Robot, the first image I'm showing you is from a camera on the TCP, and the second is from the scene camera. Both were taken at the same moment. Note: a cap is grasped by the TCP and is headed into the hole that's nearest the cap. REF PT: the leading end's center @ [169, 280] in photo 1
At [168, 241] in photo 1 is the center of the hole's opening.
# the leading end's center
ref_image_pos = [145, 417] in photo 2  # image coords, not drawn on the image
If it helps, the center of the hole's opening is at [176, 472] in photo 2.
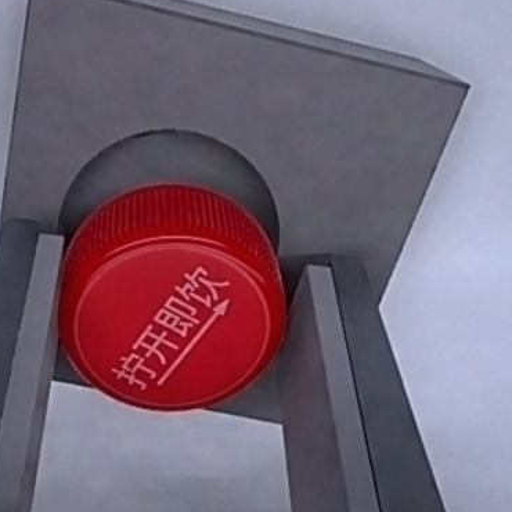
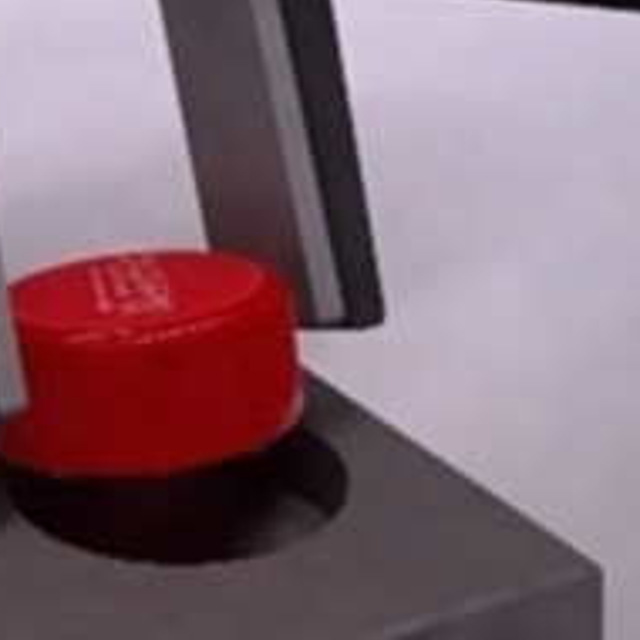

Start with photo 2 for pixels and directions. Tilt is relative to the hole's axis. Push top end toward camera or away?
toward

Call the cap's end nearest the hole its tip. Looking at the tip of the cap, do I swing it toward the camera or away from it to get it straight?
Away

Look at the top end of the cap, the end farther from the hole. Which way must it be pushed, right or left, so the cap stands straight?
Right

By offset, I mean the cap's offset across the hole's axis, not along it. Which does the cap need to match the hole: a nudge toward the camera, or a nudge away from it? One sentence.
It needs a nudge toward the camera.

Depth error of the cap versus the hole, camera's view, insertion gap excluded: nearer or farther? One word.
farther
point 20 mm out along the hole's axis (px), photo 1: [169, 303]
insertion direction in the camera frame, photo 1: [0.00, -0.48, 0.88]
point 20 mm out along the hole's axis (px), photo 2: [174, 263]
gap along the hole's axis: 3.9 mm
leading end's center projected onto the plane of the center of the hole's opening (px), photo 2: [145, 456]
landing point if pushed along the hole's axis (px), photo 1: [169, 269]
